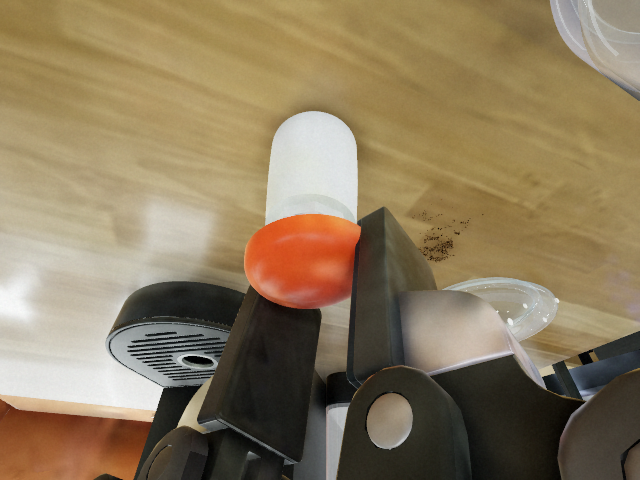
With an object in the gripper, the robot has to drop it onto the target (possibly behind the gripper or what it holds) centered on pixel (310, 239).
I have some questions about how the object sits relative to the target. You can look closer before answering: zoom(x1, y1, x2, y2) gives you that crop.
zoom(160, 0, 500, 340)
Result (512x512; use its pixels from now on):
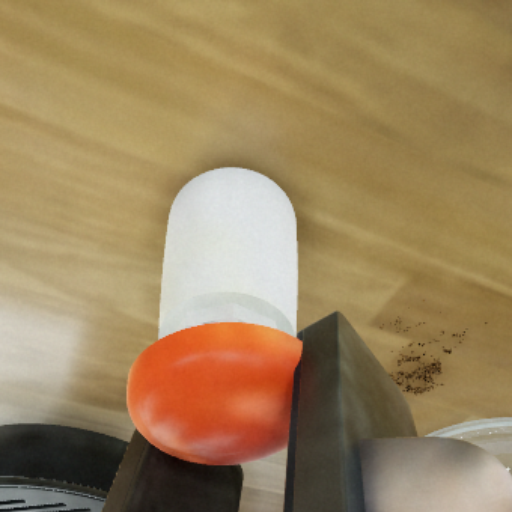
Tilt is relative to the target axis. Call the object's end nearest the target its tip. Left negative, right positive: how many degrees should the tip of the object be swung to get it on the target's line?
5°
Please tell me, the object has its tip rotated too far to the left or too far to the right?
Too far to the left.
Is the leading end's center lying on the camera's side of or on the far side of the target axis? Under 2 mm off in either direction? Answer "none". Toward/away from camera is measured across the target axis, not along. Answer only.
camera's side
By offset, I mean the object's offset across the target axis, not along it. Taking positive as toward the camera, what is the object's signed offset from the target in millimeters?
+14.6 mm
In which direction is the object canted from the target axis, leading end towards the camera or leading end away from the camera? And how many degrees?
towards, 4°
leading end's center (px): (225, 384)
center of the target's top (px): (226, 360)
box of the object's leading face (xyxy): [128, 320, 320, 431]
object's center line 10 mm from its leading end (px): (229, 443)
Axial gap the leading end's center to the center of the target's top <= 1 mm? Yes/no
no
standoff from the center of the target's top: 18.3 mm
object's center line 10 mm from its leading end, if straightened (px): (222, 440)
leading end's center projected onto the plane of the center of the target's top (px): (229, 305)
